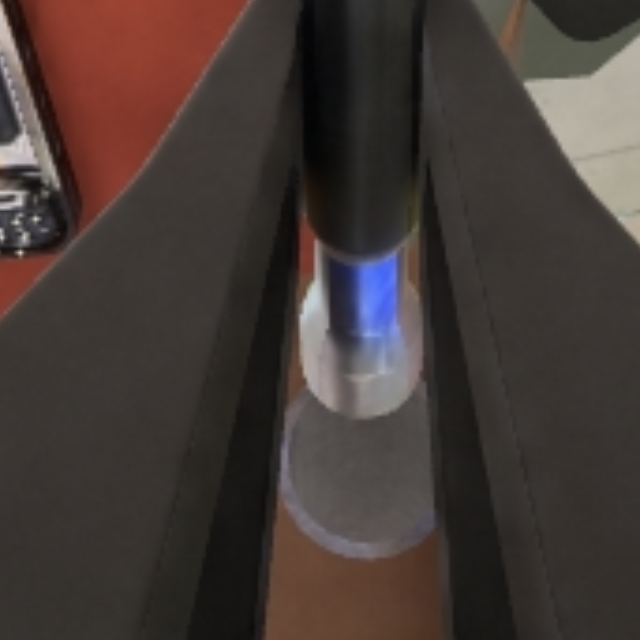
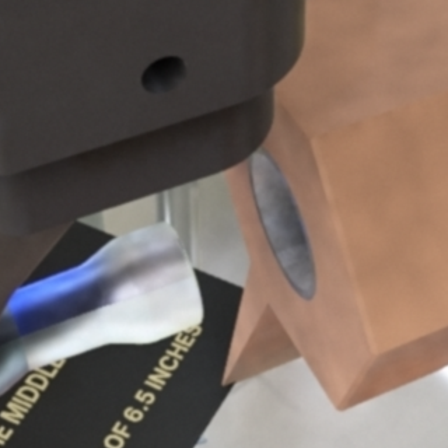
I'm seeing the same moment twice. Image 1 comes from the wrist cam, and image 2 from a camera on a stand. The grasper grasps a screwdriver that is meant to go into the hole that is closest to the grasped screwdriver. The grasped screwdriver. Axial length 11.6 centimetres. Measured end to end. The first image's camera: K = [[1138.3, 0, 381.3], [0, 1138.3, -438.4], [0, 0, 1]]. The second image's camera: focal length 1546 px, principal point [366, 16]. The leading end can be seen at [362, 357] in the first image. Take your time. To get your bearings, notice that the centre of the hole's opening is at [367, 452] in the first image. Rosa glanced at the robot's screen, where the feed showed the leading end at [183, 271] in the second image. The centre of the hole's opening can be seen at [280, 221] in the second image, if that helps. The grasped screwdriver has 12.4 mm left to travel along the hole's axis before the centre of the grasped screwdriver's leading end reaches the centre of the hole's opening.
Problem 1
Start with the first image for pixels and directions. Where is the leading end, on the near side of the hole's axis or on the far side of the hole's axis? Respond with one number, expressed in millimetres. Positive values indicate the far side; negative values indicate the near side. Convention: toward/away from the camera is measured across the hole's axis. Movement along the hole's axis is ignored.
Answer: 1.8

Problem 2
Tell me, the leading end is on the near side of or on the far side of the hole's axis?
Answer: Far side

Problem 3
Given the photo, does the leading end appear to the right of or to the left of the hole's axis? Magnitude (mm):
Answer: Left, 0.5 mm

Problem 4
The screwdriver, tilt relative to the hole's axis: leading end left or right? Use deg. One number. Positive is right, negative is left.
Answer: 0.0

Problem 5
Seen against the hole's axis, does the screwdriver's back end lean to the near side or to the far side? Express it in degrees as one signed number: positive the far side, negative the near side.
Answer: -0.3
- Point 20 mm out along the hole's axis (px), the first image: [367, 326]
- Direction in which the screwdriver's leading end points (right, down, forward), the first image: [0.00, 0.92, 0.39]
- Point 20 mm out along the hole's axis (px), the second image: [117, 281]
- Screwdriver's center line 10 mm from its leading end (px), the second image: [100, 302]
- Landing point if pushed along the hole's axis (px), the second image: [283, 234]
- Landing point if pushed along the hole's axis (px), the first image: [362, 433]
